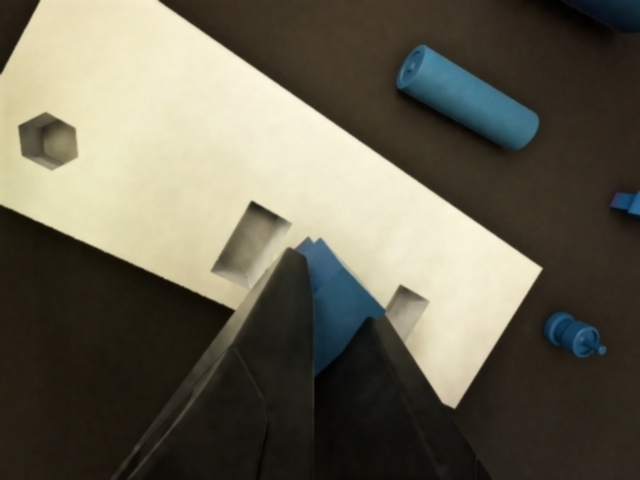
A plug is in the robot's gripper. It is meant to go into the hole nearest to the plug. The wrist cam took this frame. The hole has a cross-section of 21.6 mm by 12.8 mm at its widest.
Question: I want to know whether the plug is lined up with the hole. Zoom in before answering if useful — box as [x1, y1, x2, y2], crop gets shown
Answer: [120, 120, 350, 350]
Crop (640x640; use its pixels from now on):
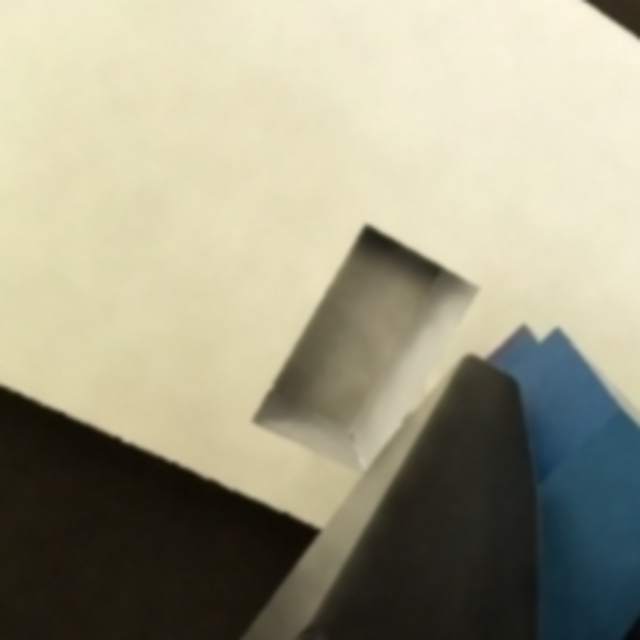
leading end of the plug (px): [482, 423]
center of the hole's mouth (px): [367, 353]
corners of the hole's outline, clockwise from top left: [365, 223], [480, 287], [369, 478], [250, 421]
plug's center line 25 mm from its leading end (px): [550, 573]
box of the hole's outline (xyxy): [250, 223, 480, 478]
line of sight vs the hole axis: 16 degrees
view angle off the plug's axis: 24 degrees
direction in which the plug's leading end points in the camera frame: [-0.23, -0.30, 0.93]
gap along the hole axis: 20 mm
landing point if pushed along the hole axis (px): [434, 362]
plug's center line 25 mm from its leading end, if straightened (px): [574, 544]
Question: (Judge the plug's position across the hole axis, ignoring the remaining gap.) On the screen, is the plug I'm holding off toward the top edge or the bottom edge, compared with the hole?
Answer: bottom
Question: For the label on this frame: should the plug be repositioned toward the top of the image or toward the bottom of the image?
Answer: Top
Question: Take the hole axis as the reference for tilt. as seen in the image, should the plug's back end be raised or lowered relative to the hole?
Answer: it should be raised.
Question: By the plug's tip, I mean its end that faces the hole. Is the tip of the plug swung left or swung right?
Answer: It's swung right.
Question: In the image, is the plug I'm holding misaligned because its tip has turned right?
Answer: Yes
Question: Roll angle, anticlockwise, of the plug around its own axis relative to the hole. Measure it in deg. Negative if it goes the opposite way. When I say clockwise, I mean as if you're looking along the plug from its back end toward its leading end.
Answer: -16
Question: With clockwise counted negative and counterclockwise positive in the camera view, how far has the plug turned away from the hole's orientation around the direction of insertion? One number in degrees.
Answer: -16°
